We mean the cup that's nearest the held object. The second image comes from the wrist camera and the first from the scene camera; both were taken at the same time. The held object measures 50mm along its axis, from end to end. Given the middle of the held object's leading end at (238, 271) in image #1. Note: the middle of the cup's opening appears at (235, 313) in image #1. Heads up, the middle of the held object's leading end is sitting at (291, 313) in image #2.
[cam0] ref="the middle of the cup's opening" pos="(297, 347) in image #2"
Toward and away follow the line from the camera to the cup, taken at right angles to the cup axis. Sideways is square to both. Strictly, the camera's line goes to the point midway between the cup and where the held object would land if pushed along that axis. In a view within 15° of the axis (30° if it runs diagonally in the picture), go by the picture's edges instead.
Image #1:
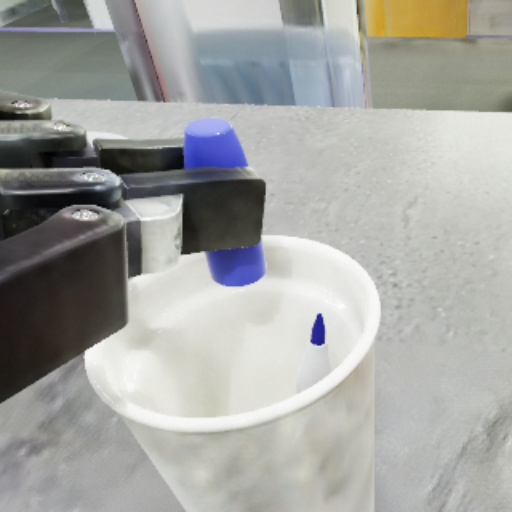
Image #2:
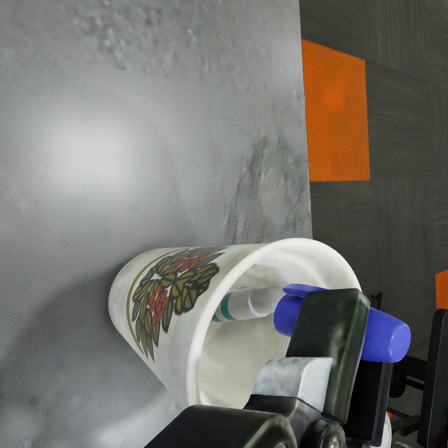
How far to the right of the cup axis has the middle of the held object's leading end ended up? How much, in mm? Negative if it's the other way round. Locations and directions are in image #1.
+4.7
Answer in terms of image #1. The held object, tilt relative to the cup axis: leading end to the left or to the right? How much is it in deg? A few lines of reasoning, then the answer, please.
Leading end at (238, 271)
50 mm back along its center line: (208, 127)
If it were straight, that would be at (199, 124)
The difference has a component of 7.9 px to the right
At about 3.73 px/mm, that's 7.9 / 3.73 = 2.1 mm
Its tail end leans asin(2.1 / 50) = 2° that way, so its leading end points to the left
Final answer: Left, 2 deg
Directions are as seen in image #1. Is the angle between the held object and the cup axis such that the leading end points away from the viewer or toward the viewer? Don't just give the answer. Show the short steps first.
If it were straight, the held object would be seen about 56° from end-on
It's seen about 53° from end-on
Its tail end leans 56 - 53 = 3° toward the viewer, so its leading end points away from the viewer
Final answer: Away
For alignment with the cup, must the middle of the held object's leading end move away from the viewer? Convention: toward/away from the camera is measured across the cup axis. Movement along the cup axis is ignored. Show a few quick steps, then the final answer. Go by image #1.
Image #1: leading end at (238, 271), cup at (235, 313)
Image #2: leading end at (291, 313), cup at (297, 347)
Let g be the gap along the axis, d the offset away from image #1's camera, and s the offset to the right in image #1
s ≈ 4.7 mm
In image #1 it looks 13.0 mm out along the axis: 0.79 g + 0.61 d - 0.01 s = 13.0
In image #2 it looks -7.1 mm out along the axis: 0.68 g - 0.66 d + 0.31 s = -7.1
Solving: g = 3.6 mm, d = 16.7 mm
Final answer: No
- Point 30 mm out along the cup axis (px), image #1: (211, 231)
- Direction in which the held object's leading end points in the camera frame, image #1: [-0.01, 0.72, 0.70]
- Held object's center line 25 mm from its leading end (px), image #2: (339, 326)
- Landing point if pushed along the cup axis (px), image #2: (285, 311)
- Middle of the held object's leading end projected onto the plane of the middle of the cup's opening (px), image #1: (241, 280)
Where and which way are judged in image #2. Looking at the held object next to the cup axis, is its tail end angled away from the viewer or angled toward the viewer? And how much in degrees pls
Away, 4 deg
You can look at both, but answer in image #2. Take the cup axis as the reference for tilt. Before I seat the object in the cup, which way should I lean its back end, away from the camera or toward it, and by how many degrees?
Toward the camera, by 4 degrees.
